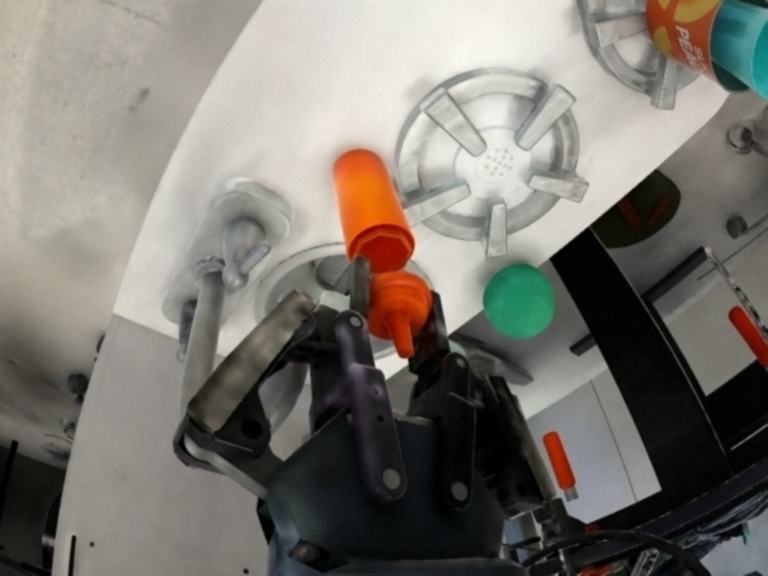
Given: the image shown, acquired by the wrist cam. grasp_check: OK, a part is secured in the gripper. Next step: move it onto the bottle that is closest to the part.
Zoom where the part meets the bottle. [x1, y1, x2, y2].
[310, 180, 520, 390]
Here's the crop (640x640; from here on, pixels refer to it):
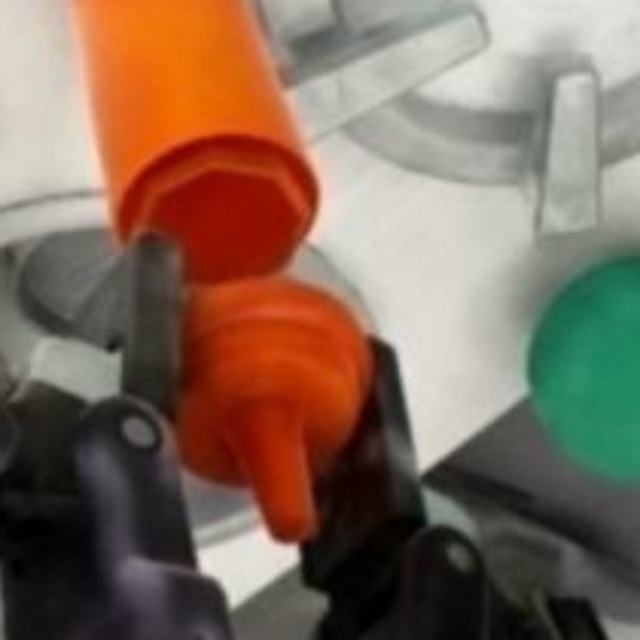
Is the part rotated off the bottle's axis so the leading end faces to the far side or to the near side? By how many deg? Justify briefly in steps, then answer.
If it were straight, the part would be seen about 49° from end-on
It's seen about 44° from end-on
Its rear end leans 49 - 44 = 5° to the near side, so its leading end points to the far side
=> Far side, 5°
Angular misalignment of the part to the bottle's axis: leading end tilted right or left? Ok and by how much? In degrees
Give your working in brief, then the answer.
Leading end at (250, 367)
30 mm back along its center line: (279, 525)
If it were straight, that would be at (280, 537)
The difference has a component of 0.2 px right
At about 7.67 px/mm, that's 0.2 / 7.67 = 0.0 mm
Its rear end leans asin(0.0 / 30) = 0° that way
=> 0°
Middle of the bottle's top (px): (223, 230)
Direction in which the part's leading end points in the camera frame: [-0.11, -0.66, 0.74]
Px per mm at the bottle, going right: 6.1
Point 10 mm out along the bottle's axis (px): (230, 272)
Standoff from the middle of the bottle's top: 29.9 mm
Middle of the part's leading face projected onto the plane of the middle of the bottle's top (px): (226, 232)
